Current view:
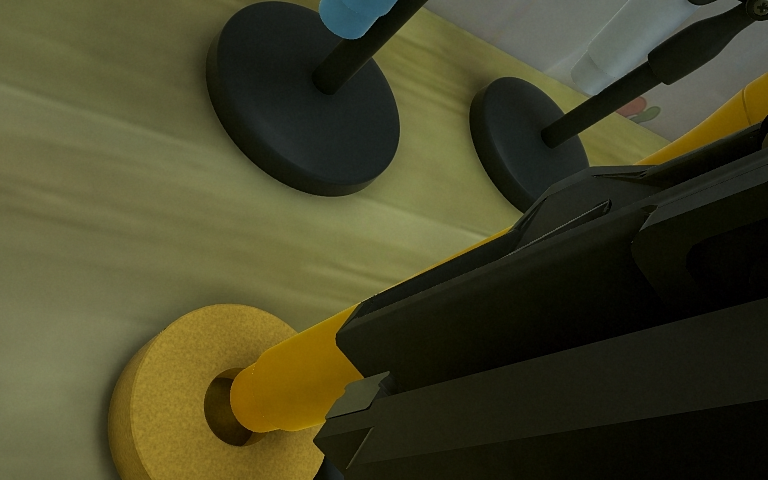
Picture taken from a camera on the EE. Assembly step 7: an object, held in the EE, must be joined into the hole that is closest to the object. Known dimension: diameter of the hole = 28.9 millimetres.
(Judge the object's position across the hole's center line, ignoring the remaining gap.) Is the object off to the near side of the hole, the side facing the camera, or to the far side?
far
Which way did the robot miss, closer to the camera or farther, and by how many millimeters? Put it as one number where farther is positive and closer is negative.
+4.6 mm
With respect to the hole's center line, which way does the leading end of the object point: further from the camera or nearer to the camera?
Nearer
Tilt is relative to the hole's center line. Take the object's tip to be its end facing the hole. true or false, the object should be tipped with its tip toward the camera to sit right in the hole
false
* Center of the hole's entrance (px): [241, 406]
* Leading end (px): [257, 399]
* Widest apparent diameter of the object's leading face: 67 px
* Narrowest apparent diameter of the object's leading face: 55 px
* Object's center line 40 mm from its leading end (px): [325, 372]
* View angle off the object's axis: 36°
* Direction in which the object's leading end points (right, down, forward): [-0.69, 0.38, 0.62]
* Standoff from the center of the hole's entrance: 4.8 mm
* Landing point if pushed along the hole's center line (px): [251, 401]
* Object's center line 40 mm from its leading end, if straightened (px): [313, 374]
